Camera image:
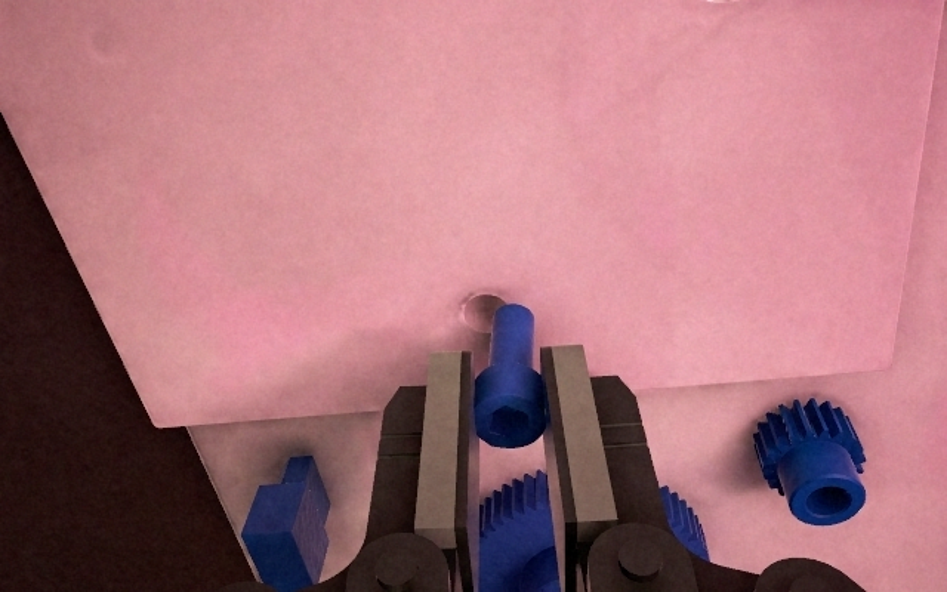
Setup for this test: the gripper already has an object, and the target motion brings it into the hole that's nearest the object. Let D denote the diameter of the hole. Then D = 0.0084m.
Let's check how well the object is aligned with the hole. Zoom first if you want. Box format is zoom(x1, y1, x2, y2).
zoom(400, 260, 610, 470)
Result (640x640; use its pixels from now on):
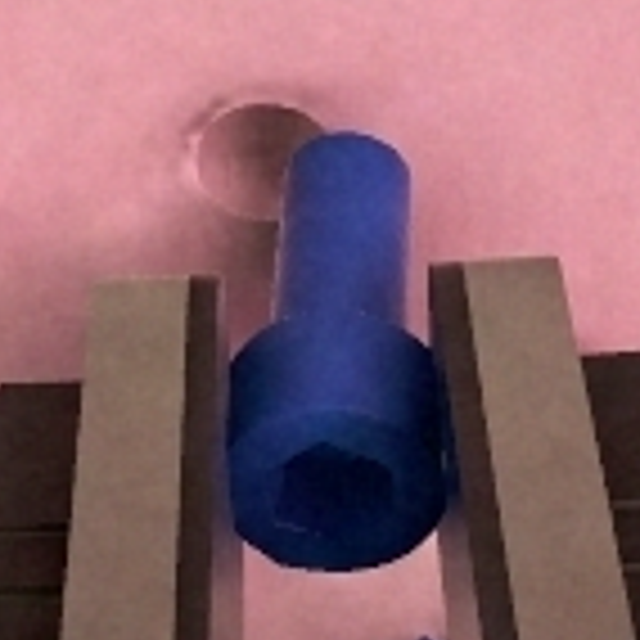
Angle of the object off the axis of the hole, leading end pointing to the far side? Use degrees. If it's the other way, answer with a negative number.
-3.4
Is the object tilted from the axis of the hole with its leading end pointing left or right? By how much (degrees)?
Right, 0.4 degrees
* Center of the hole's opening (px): (265, 164)
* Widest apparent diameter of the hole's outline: 135 px
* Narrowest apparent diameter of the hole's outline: 112 px
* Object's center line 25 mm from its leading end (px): (332, 471)
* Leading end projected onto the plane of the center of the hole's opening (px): (348, 164)
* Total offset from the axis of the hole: 0.005 m
